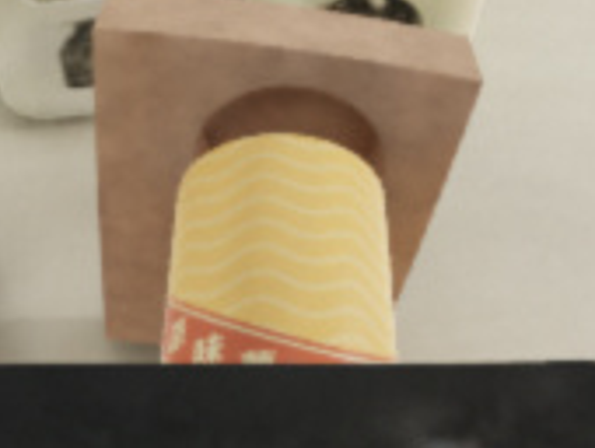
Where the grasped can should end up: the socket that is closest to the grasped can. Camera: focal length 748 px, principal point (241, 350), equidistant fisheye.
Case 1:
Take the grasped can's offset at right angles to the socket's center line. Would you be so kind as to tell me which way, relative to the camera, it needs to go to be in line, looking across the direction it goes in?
Away from the camera
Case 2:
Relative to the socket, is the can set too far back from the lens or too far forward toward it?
Too far forward toward the lens, 3.4 mm.
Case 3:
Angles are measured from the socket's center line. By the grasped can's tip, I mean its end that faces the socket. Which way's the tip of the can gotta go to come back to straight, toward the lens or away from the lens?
Away
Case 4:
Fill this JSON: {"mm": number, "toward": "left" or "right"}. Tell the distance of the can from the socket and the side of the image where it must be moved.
{"mm": 2.2, "toward": "right"}
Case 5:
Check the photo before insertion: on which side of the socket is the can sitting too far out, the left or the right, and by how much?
The left, 2.2 mm
